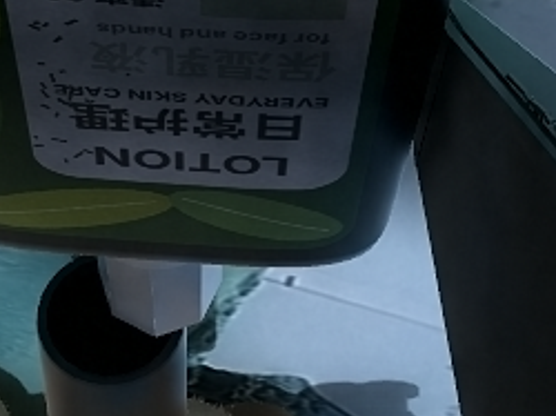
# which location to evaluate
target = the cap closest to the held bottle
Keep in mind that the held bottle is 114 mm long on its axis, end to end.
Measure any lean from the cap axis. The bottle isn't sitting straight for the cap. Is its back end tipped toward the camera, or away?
Toward
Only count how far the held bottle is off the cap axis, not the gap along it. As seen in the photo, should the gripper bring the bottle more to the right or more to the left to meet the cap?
It should bring it more to the left.
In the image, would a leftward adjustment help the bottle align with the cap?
Yes
